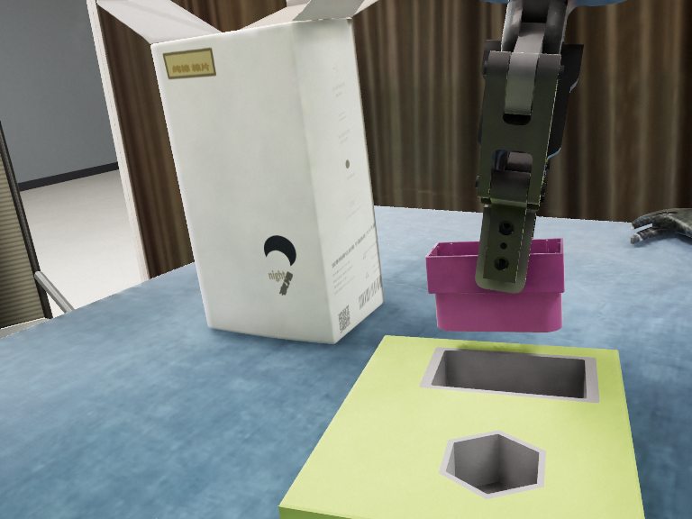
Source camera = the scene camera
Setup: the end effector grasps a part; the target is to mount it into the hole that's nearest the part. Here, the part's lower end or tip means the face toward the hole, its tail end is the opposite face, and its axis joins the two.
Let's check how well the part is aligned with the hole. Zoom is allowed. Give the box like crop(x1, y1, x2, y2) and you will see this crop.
crop(320, 179, 660, 519)
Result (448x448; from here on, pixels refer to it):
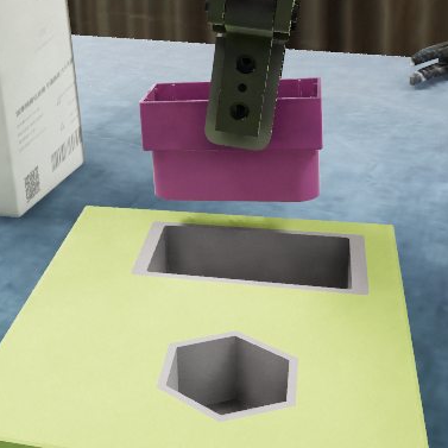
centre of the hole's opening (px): (249, 254)
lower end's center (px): (236, 188)
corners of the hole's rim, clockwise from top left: (164, 225), (349, 237), (352, 289), (145, 271)
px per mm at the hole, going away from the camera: 1.3
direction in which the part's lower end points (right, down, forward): [0.11, 0.97, 0.23]
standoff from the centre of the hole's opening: 18.1 mm
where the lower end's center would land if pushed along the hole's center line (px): (236, 232)
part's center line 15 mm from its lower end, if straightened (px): (235, 150)
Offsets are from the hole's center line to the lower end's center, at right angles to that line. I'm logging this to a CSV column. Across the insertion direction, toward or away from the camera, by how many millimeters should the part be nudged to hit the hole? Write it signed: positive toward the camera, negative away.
17.3
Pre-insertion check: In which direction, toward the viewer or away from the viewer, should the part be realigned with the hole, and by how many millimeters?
Toward the viewer, 17.3 mm
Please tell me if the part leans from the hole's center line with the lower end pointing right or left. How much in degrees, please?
right, 2°
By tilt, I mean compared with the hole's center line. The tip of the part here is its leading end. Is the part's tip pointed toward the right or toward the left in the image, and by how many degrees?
Toward the right, 2°
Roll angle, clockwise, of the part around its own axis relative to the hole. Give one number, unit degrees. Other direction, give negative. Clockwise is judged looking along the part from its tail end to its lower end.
0
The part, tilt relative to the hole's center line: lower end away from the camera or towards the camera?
towards
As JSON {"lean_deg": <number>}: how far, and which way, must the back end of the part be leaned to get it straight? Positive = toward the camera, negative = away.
{"lean_deg": 4}
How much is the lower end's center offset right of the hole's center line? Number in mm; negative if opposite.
-4.5
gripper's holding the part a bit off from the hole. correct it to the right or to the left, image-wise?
to the right
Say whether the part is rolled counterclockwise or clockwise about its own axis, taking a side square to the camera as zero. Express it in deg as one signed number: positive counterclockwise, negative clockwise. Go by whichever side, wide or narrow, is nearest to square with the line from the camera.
-6
